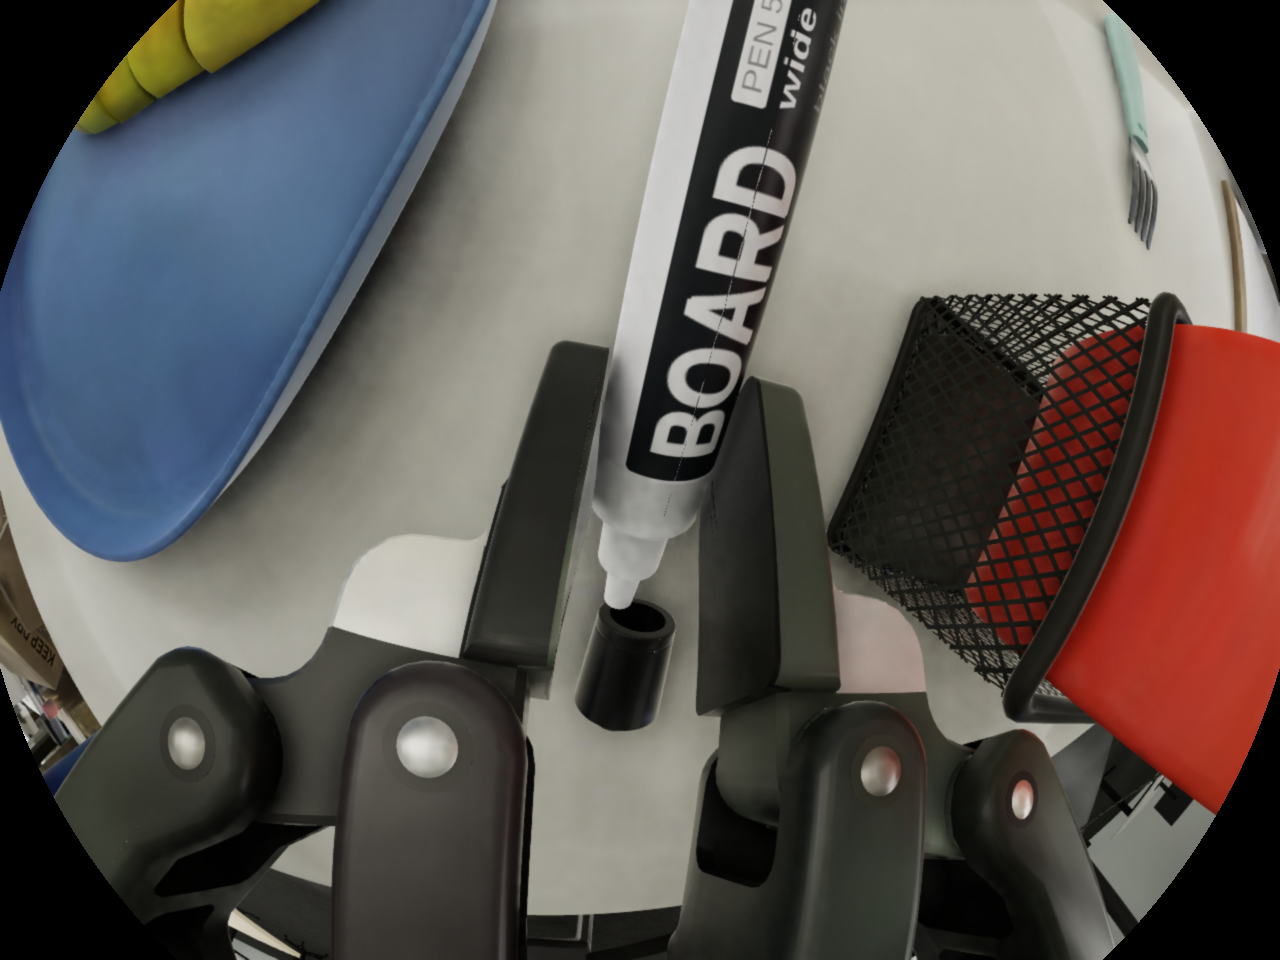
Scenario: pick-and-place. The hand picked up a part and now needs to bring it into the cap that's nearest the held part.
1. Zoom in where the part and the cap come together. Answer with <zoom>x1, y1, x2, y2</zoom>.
<zoom>490, 430, 710, 650</zoom>
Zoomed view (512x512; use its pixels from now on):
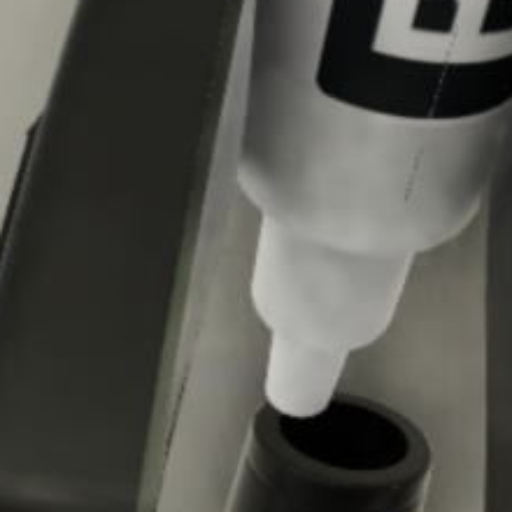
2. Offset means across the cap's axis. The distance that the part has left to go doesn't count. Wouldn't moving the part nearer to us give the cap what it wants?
No
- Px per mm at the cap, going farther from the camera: 6.0
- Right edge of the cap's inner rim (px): x=408, y=448
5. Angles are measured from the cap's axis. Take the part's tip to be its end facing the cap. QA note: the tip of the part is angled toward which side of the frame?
Left
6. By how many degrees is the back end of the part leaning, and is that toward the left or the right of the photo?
2°, toward the right.
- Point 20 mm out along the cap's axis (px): x=397, y=212
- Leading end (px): x=296, y=398
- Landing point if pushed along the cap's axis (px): x=288, y=432
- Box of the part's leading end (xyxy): [263, 373, 328, 424]
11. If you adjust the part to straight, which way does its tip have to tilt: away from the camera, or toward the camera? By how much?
Toward the camera, 22 degrees
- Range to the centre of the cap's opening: 9.0 cm
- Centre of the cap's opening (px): x=344, y=433
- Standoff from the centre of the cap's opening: 3 mm
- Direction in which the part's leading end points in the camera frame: [-0.19, 0.79, 0.58]
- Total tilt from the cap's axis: 22°
